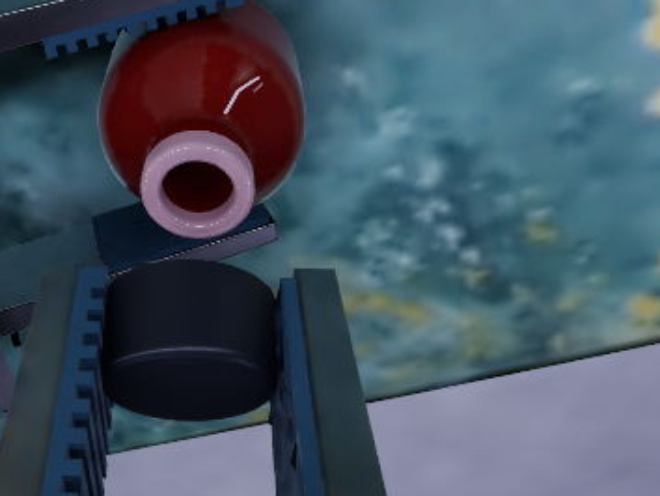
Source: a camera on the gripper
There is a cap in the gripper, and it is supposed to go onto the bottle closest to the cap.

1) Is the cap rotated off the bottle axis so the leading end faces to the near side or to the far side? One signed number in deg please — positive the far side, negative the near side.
-16.6
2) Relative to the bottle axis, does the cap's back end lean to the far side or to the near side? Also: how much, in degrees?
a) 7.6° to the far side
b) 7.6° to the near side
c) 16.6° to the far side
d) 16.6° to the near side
c
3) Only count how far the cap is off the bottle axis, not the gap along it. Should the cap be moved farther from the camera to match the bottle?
Yes
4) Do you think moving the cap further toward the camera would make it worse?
Yes
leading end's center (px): (189, 304)
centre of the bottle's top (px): (196, 195)
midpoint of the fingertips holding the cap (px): (188, 322)
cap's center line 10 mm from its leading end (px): (188, 365)
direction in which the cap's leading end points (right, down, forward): [0.03, -0.82, 0.57]
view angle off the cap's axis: 60.8°
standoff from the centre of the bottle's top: 33 mm
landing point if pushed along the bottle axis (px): (196, 182)
